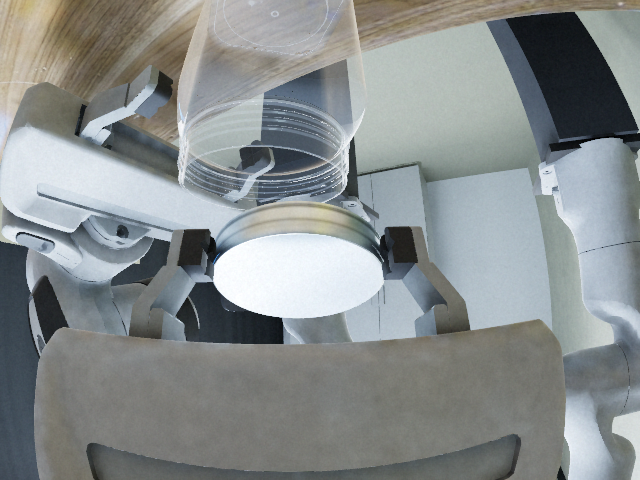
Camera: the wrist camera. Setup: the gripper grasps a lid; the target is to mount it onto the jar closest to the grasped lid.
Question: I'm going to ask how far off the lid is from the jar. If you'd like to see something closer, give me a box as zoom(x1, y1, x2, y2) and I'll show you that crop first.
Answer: zoom(130, 100, 470, 440)
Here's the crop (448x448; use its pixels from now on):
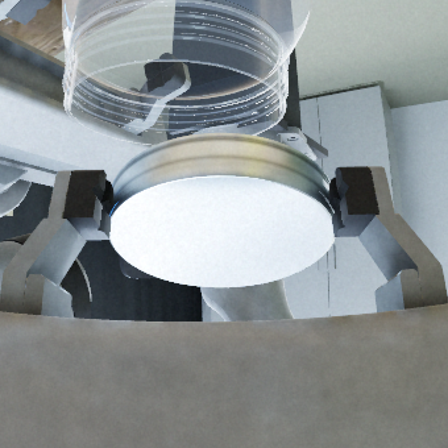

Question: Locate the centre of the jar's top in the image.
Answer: [174, 114]

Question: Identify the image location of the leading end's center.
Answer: [221, 209]

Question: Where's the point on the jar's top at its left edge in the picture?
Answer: [67, 115]

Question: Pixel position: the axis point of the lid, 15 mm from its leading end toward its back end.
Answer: [221, 245]

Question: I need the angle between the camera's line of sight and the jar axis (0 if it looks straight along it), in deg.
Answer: 68 degrees

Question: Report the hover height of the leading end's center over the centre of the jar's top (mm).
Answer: 30.0 mm

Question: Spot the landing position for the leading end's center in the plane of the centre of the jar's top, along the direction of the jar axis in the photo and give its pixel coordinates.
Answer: [220, 133]

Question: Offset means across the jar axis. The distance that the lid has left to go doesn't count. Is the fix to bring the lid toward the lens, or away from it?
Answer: Toward the lens, 21.0 mm.

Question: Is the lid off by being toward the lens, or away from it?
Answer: Away from the lens, 21.0 mm.

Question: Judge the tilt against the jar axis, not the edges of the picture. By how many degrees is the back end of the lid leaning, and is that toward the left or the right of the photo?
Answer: 2°, toward the left.

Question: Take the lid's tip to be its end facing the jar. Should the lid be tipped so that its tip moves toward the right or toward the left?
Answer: Its tip should move toward the left.

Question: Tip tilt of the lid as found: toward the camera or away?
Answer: As found, the tip is tilted 25° away from the camera.
